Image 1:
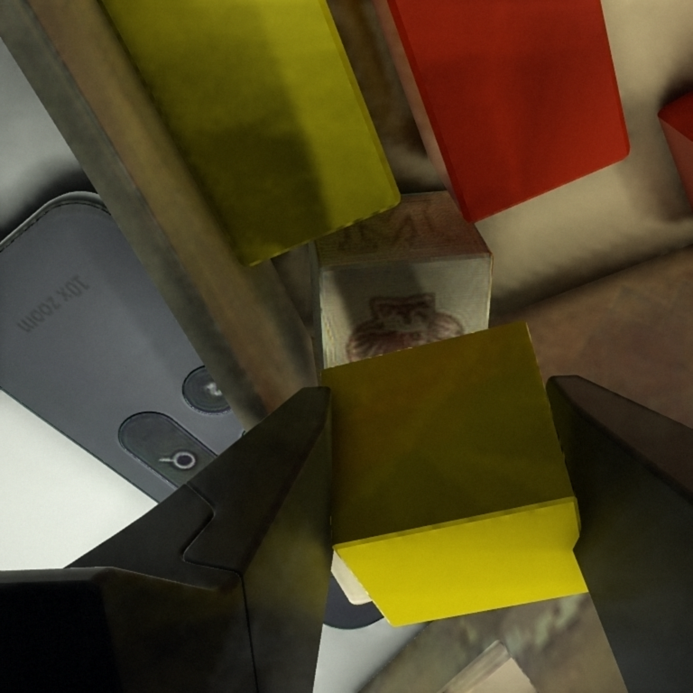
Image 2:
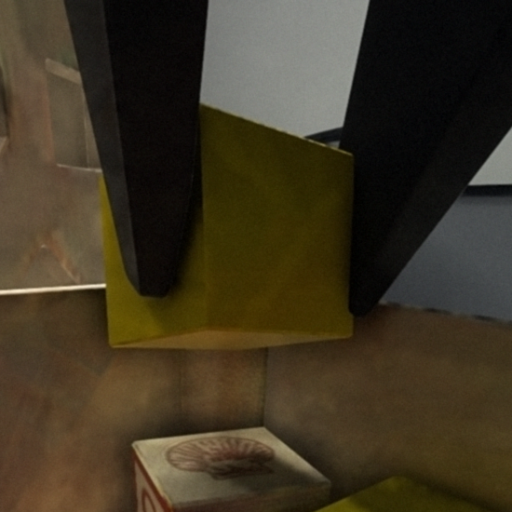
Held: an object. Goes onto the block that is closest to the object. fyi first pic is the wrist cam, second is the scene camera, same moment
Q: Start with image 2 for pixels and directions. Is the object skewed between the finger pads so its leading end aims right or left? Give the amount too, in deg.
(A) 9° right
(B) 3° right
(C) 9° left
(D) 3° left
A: B
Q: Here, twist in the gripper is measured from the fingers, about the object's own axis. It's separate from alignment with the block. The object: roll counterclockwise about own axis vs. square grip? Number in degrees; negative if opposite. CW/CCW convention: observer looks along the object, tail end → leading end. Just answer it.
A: +14
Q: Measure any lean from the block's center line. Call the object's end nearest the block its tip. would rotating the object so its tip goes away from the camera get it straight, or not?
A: yes
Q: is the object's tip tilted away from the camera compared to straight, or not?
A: no
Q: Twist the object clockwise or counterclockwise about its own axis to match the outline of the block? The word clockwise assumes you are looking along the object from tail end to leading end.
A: Clockwise
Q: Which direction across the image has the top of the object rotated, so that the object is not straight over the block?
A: Left
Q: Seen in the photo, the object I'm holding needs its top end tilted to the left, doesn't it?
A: No
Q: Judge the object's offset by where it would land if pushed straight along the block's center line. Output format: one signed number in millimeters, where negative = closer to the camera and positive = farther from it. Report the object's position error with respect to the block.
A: -2.9
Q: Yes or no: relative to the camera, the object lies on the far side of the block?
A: No
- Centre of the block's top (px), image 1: [406, 334]
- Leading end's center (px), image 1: [441, 400]
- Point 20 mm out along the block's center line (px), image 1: [430, 405]
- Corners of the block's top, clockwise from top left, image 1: [317, 268], [495, 253], [484, 392], [326, 408]
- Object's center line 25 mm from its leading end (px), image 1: [469, 556]
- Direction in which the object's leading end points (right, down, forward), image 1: [-0.07, -0.77, 0.63]
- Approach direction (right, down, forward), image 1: [-0.12, -0.56, 0.82]
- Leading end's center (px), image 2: [227, 342]
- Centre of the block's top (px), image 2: [224, 459]
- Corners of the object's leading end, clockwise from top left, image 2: [107, 347], [206, 330], [354, 336], [240, 350]
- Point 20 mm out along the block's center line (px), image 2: [227, 352]
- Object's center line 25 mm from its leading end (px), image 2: [222, 179]
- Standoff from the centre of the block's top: 22.3 mm
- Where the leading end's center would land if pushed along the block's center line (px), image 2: [224, 465]
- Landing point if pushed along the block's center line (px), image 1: [413, 321]
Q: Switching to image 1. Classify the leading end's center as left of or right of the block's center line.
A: Right
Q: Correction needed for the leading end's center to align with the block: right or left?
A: Left
